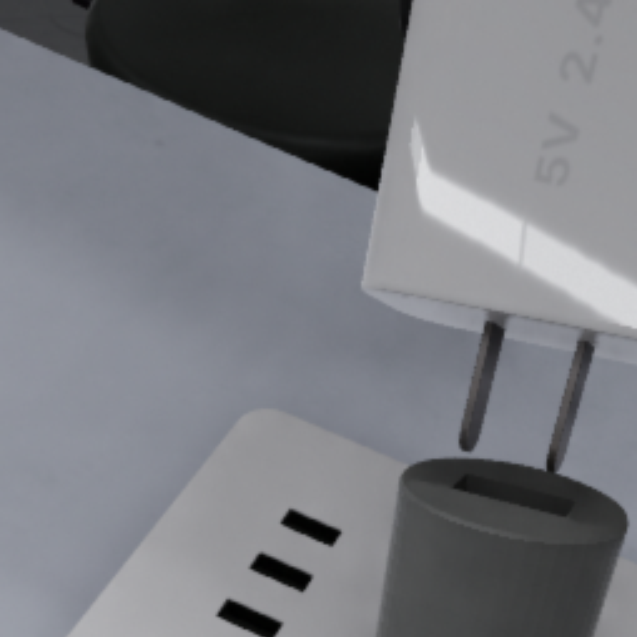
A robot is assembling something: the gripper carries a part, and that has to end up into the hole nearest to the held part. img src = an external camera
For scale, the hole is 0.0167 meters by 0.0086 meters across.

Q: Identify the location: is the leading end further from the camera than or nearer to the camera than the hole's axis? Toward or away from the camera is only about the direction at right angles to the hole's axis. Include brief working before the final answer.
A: Leading end at [508, 461], hole at [514, 494]
Gap along the axis ≈ 3.3 mm
Pushed straight in, it lands at [503, 484]
Its miss has a component of 7.6 px further from the camera
Scale that way ≈ 2.03 px/mm
Offset = 7.6 / 2.03 = 3.7 mm
Answer: Further
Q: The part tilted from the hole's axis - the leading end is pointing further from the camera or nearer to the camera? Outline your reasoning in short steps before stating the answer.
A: If it were straight, the part would be seen about 75° from end-on
It's seen about 89° from end-on
Its rear end leans 89 - 75 = 14° further from the camera, so its leading end points nearer to the camera
Answer: Nearer
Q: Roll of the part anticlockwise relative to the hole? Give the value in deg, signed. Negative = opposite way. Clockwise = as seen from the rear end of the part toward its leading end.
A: -5
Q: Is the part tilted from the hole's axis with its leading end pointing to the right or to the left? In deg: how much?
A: Left, 2 degrees
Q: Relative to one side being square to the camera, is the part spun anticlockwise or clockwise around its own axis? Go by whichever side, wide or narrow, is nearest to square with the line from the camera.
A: Clockwise
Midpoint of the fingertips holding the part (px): [609, 89]
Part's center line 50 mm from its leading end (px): [616, 36]
